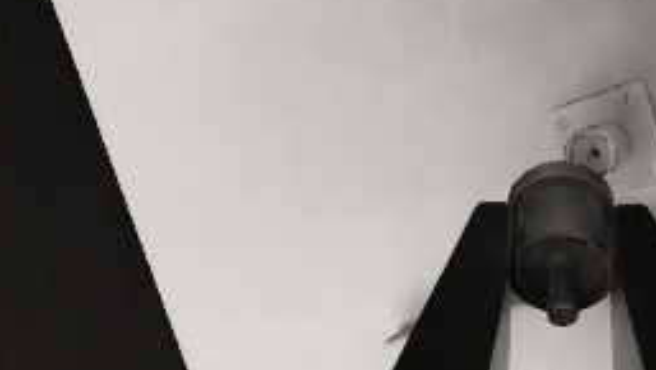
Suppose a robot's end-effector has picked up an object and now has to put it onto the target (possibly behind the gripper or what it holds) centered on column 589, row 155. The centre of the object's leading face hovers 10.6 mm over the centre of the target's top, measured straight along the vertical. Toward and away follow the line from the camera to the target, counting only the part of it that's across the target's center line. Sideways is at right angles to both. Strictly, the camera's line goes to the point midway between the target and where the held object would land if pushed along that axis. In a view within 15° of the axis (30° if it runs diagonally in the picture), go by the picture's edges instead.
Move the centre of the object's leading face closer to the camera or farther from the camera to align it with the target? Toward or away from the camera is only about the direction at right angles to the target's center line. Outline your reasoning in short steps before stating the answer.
Leading end at [560, 202], target at [589, 155]
Gap along the axis ≈ 10.6 mm
Pushed straight on, it lands at [578, 191]
Its miss has a component of 27.4 px farther from the camera
Scale that way ≈ 6.41 px/mm
Offset = 27.4 / 6.41 = 4.3 mm
=> Closer

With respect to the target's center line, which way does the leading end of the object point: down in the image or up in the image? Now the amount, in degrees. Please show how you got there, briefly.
Leading end at [560, 202]
20 mm back along its center line: [562, 304]
If it were straight, that would be at [515, 232]
The difference has a component of 87.4 px down in the image
At about 8.58 px/mm, that's 87.4 / 8.58 = 10.2 mm
Its tail end leans asin(10.2 / 20) = 31° that way, so its leading end points up in the image
=> Up, 31°

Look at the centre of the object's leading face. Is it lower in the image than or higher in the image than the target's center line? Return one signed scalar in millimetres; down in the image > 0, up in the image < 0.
3.8

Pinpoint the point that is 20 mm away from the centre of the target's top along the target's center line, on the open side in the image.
[554, 173]

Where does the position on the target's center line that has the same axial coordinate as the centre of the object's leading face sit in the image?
[572, 164]
